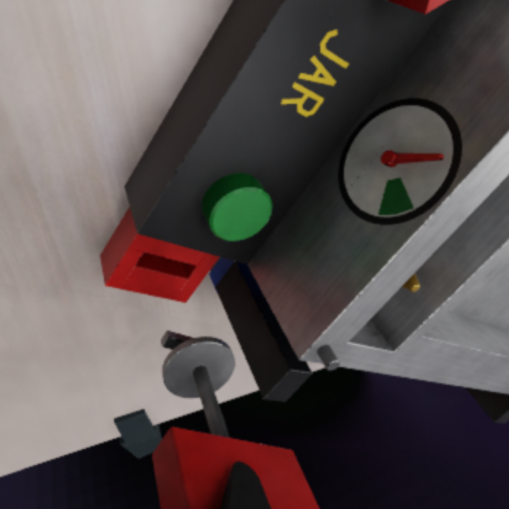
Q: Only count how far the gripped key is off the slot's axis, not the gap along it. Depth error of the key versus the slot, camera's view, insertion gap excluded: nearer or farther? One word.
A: farther
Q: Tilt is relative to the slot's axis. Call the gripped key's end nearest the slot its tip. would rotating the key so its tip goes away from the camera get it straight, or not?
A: no
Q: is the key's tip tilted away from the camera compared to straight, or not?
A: yes
